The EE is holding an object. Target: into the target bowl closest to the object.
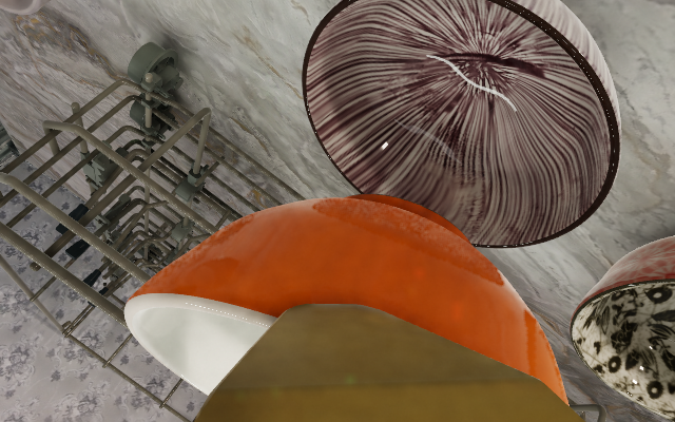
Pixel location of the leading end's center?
(397, 246)

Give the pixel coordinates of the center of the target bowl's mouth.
(435, 141)

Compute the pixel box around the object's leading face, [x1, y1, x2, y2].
[323, 191, 479, 291]

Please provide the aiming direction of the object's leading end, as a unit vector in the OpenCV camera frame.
[0.37, -0.75, 0.54]

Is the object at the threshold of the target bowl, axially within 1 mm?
No

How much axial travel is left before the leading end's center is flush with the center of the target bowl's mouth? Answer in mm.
41.2 mm

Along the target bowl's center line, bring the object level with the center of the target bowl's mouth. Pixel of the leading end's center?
(446, 163)

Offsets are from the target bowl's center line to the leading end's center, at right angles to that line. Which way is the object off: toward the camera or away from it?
Away from the camera, 7.0 mm.

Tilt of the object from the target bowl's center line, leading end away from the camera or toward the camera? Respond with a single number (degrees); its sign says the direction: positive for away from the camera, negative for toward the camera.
+2

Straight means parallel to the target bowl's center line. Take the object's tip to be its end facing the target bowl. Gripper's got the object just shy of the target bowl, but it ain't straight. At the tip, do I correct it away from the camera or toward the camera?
Toward

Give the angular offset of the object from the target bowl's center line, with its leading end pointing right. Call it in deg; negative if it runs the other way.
-8

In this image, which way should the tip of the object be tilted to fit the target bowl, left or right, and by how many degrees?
Right, 8 degrees
